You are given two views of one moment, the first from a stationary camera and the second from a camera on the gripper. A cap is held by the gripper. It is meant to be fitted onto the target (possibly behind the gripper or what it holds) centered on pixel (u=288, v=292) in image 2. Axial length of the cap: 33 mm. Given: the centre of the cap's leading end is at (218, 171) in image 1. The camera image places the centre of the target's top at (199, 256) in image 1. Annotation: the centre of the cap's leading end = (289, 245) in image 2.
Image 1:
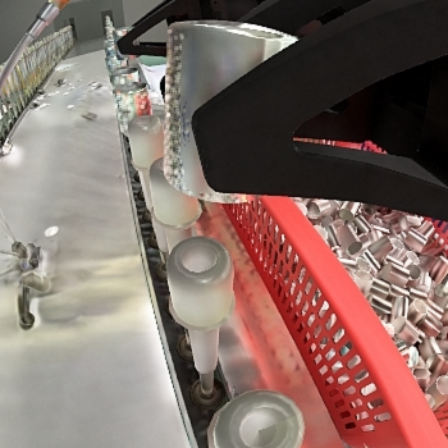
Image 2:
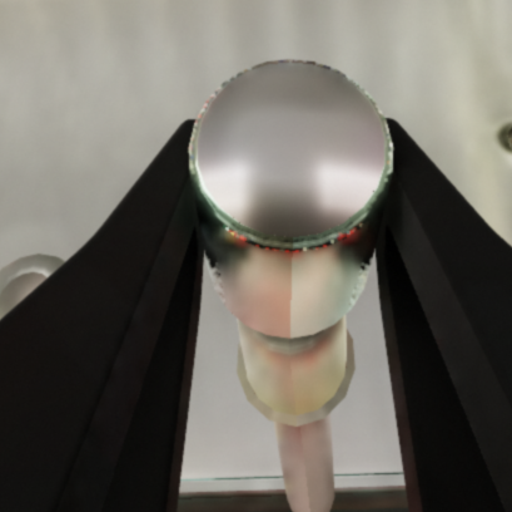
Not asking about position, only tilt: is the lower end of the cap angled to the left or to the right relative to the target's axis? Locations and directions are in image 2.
left
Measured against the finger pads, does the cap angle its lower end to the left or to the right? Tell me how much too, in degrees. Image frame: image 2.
0°
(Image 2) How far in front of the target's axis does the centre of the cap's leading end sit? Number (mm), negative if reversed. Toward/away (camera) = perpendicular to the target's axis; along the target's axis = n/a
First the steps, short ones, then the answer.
Image 2: lower end at (289, 245), target at (288, 292)
Image 1: lower end at (218, 171), target at (199, 256)
Let g be the gap along the axis, d the offset away from image 2's camera, and s the offset to the right in image 2
s ≈ 0.9 mm
In image 2 it looks 6.4 mm out along the axis: 0.43 g + 0.9 d - 0.01 s = 6.4
In image 1 it looks 19.3 mm out along the axis: 0.62 g - 0.27 d + 0.73 s = 19.3
Solving: g = 27.5 mm, d = -6.0 mm
Answer: 6.0
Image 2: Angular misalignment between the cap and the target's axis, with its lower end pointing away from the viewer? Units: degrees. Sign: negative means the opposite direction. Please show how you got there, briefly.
If it were straight, the cap would be seen about 29° from end-on
It's seen about 21° from end-on
Its back end leans 29 - 21 = 8° toward the viewer, so its lower end points away from the viewer
Answer: 8
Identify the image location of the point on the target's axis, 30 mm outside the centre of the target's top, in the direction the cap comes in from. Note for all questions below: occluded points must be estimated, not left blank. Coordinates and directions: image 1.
(195, 169)
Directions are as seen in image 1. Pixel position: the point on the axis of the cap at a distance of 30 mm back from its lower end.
(234, 38)
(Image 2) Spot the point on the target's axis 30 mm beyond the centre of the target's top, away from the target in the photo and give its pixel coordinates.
(279, 201)
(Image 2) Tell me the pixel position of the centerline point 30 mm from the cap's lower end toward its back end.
(291, 149)
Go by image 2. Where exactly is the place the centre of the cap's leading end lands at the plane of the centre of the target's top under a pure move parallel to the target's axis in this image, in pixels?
(297, 326)
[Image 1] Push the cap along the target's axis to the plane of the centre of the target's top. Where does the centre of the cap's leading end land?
(216, 248)
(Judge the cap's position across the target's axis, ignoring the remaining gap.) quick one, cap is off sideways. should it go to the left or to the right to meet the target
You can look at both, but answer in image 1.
to the left
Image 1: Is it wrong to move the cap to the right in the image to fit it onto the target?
Yes
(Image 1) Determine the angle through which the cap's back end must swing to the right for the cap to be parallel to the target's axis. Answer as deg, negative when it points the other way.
-6
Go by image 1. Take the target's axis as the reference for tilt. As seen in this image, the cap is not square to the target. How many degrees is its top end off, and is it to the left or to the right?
6 degrees, to the right
